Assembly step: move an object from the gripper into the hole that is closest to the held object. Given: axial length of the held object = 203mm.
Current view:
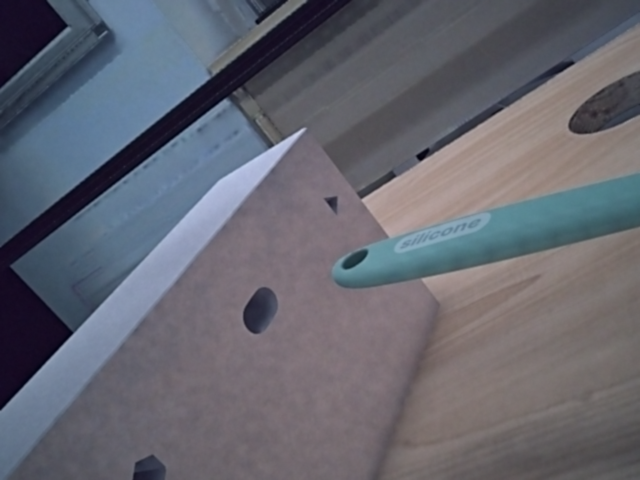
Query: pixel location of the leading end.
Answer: (335, 273)
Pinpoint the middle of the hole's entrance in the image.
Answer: (260, 310)
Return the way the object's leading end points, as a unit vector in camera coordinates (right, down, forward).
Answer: [-0.76, 0.22, 0.61]
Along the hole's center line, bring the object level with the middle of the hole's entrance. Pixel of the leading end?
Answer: (263, 302)
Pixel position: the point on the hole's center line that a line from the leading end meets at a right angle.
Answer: (334, 282)
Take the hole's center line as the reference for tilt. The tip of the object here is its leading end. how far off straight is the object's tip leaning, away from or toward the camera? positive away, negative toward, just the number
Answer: -2°
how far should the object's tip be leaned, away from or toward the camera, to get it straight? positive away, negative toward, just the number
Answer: +2°
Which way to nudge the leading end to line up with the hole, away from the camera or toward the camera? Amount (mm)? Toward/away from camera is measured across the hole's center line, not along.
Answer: Toward, 2 mm
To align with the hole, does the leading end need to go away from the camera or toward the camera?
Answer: Toward
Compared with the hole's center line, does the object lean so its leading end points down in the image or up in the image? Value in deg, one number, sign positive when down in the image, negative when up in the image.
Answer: -6
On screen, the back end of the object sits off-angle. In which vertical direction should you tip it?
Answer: Up
